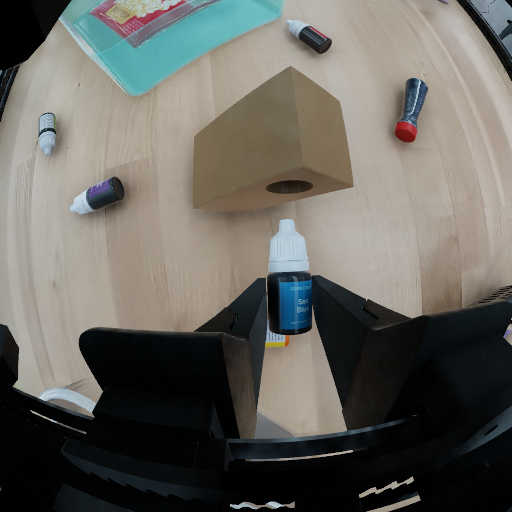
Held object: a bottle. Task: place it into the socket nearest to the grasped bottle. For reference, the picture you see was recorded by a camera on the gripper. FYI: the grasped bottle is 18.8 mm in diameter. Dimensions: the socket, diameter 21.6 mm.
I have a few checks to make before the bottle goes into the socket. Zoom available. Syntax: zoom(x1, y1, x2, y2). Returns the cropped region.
zoom(180, 170, 390, 380)
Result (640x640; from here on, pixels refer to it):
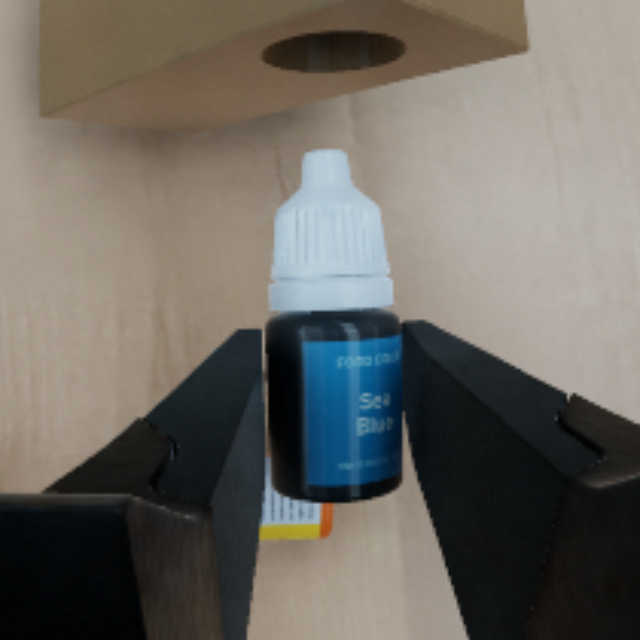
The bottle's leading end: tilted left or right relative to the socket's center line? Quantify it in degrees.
0°
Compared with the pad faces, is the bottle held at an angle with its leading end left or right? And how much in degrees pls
0°
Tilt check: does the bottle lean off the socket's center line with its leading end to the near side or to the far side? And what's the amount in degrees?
0°
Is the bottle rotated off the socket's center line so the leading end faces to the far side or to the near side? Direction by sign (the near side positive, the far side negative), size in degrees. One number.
0
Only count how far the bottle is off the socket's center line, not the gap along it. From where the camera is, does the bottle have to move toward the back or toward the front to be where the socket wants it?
back
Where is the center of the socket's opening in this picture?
(333, 53)
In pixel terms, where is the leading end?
(324, 152)
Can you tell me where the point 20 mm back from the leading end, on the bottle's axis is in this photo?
(331, 296)
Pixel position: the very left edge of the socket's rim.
(260, 58)
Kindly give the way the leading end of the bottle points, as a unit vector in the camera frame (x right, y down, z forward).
[-0.04, -1.00, 0.02]
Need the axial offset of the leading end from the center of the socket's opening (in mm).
15.2
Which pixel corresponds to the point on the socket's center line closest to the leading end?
(340, 155)
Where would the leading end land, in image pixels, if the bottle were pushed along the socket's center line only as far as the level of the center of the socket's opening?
(318, 48)
